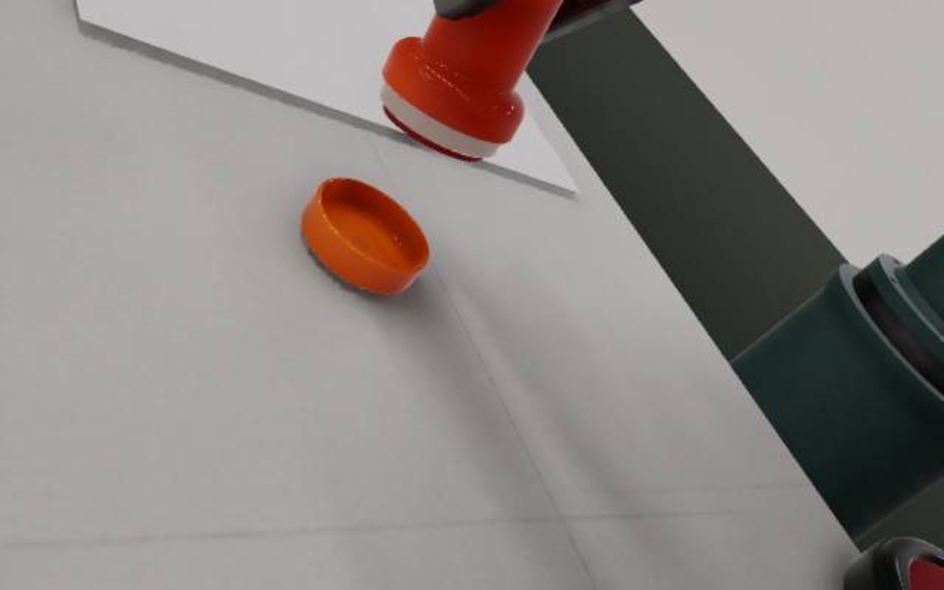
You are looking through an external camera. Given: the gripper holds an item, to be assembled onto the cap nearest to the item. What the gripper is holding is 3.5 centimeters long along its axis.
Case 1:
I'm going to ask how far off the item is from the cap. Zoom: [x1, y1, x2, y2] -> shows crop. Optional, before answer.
[250, 0, 690, 440]
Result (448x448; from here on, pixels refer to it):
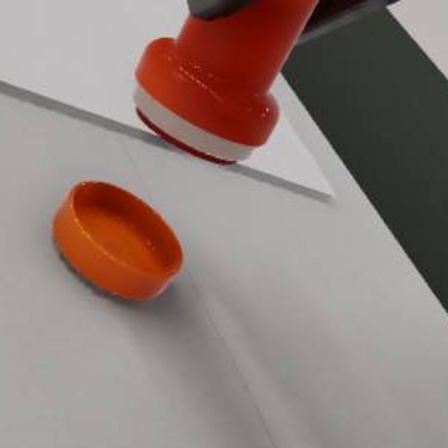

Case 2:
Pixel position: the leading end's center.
(187,133)

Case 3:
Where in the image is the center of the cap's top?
(128,227)

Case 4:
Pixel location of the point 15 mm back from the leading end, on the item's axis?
(227,56)

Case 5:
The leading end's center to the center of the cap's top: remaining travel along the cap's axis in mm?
22.6 mm

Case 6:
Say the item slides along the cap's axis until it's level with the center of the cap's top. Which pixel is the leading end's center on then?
(119,223)

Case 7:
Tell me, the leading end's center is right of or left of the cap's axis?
left

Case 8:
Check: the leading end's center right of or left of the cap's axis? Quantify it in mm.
1.7 mm left

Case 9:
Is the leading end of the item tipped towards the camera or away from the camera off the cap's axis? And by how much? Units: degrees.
5° towards

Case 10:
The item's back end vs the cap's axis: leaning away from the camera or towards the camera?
away

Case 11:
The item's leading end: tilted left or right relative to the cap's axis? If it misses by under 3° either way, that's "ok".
right

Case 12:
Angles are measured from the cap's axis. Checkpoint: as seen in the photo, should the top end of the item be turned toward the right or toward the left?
right

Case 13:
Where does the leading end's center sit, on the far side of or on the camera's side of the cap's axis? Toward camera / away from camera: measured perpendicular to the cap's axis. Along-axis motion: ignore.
camera's side
